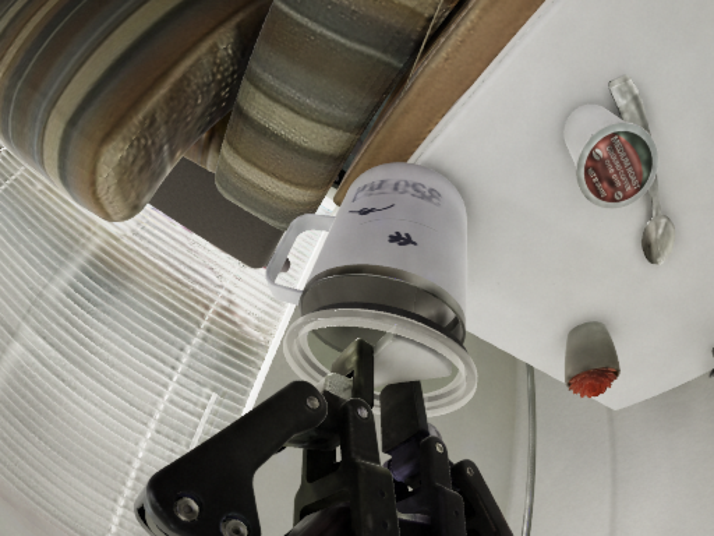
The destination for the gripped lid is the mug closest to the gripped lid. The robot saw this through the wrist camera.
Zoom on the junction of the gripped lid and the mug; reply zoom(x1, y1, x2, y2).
zoom(260, 150, 640, 530)
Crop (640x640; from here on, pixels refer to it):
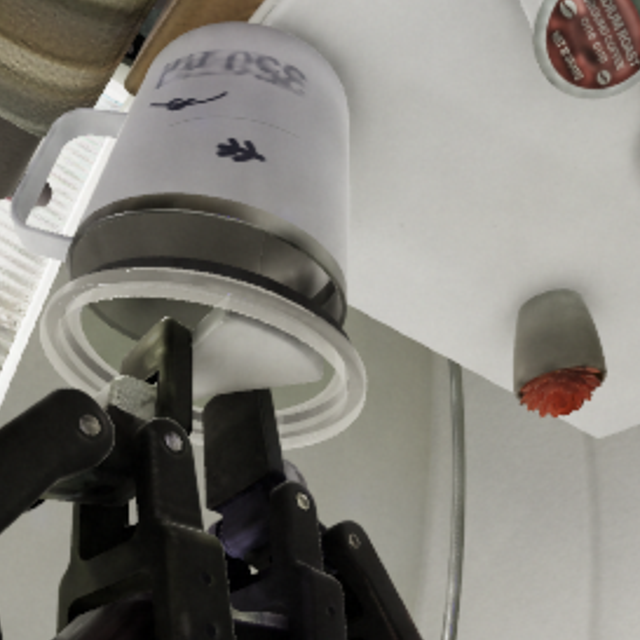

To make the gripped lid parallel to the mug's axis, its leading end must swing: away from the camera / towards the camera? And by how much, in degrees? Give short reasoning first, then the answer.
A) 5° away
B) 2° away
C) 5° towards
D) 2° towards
Leading end at (204, 354)
10 mm back along its center line: (195, 384)
If it were straight, that would be at (196, 386)
The difference has a component of 1.1 px towards the camera
At about 1.29 px/mm, that's 1.1 / 1.29 = 0.9 mm
Its back end leans asin(0.9 / 10) = 5° that way, so its leading end points away from the camera
So: C

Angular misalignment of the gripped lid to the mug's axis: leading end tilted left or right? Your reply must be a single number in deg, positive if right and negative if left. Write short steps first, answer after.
Leading end at (204, 354)
10 mm back along its center line: (195, 384)
If it were straight, that would be at (196, 386)
The difference has a component of 1.2 px left
At about 3.68 px/mm, that's 1.2 / 3.68 = 0.3 mm
Its back end leans asin(0.3 / 10) = 2° that way, so its leading end points right
So: 2

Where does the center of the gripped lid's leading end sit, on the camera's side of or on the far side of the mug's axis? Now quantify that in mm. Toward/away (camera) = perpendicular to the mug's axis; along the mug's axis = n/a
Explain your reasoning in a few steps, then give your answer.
Leading end at (204, 354), mug at (201, 304)
Gap along the axis ≈ 18.6 mm
Pushed straight in, it lands at (216, 299)
Its miss has a component of 8.8 px towards the camera
Scale that way ≈ 1.64 px/mm
Offset = 8.8 / 1.64 = 5.4 mm
So: camera's side, 5.4 mm

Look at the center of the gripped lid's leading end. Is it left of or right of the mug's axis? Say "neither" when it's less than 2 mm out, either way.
right

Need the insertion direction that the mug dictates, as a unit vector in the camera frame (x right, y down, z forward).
[0.24, -0.73, 0.64]

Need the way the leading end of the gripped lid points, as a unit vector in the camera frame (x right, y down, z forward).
[0.27, -0.67, 0.69]

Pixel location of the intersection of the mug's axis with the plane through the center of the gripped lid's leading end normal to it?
(188, 358)

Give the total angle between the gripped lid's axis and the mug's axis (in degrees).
5°
